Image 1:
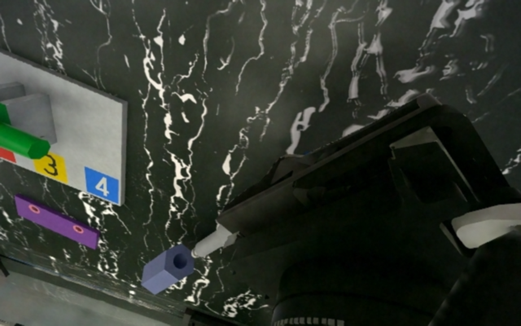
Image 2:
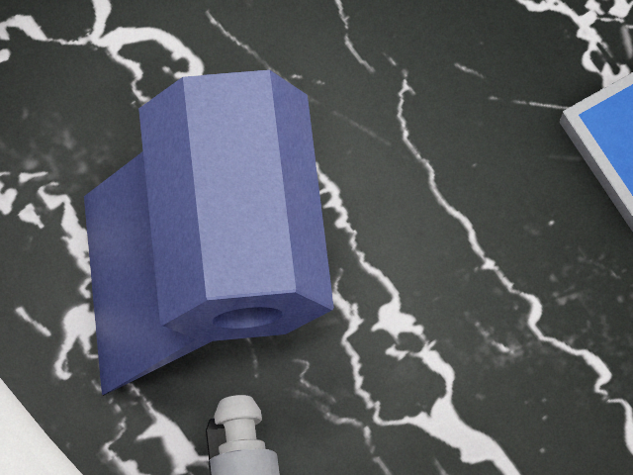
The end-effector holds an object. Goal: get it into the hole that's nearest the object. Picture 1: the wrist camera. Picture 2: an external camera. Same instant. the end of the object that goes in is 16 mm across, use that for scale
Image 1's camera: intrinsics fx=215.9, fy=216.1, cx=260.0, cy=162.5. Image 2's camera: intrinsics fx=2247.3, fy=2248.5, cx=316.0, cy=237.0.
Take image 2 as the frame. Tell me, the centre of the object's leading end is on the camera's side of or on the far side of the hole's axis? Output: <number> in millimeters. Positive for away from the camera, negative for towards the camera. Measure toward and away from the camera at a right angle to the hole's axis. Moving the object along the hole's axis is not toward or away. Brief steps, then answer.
Image 2: leading end at (235,399), hole at (247,317)
Image 1: leading end at (194,253), hole at (180,261)
Let g be the gap along the axis, d the offset away from image 2's camera, and s the offset to the right in image 2
s ≈ -4.8 mm
In image 2 it looks 18.6 mm out along the axis: 0.96 g + 0.28 d = 18.6
In image 1 it looks 15.4 mm out along the axis: 0.55 g + 0.73 d - 0.42 s = 15.4
Solving: g = 18.0 mm, d = 4.8 mm
So: 4.8
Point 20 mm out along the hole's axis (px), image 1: (190,254)
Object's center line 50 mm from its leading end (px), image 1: (221,236)
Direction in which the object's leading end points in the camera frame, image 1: [-0.69, 0.54, 0.48]
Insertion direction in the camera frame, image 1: [-0.70, 0.55, 0.46]
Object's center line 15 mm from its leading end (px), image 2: (243,461)
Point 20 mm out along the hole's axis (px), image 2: (256,400)
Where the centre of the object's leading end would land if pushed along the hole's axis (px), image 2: (227,325)
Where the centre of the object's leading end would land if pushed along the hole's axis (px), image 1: (185,259)
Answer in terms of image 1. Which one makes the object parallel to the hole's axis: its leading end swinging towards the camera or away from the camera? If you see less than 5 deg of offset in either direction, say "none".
none
